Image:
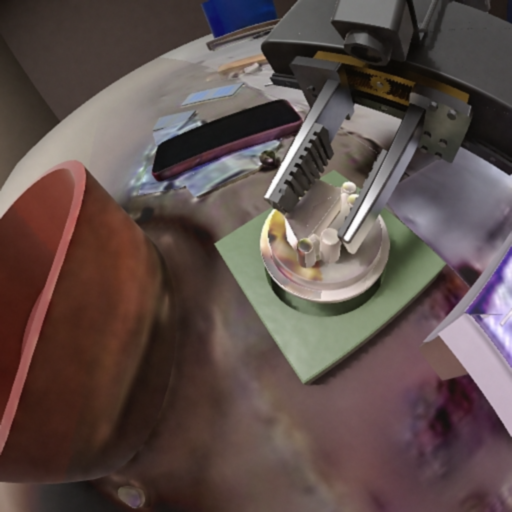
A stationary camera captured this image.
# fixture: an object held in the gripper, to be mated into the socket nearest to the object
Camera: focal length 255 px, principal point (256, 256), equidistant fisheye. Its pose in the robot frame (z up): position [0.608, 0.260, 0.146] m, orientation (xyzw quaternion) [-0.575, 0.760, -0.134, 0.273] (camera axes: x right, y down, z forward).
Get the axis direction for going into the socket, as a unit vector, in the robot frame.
[0.00, 0.00, -1.00]
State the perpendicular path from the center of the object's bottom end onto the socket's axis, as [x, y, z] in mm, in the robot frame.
[-0.7, 0.8, 0.0]
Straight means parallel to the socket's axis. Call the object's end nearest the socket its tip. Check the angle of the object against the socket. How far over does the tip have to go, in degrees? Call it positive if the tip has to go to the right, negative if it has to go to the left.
+3°
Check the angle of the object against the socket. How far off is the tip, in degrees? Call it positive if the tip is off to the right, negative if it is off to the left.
-3°
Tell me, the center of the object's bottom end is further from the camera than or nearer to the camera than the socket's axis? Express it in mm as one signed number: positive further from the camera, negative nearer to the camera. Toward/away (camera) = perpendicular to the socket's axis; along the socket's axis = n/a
1
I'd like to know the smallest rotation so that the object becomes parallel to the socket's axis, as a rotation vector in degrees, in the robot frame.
[-1, 5, 0]
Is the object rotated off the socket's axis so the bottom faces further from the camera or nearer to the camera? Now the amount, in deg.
4° further
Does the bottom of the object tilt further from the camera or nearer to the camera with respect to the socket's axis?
Further
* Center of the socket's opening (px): (325, 256)
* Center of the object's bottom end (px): (325, 241)
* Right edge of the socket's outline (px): (385, 253)
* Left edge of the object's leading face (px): (261, 244)
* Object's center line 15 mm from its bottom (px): (325, 225)
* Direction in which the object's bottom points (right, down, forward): [0.22, 0.45, 0.86]
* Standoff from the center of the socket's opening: 14 mm
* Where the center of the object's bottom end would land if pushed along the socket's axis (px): (325, 255)
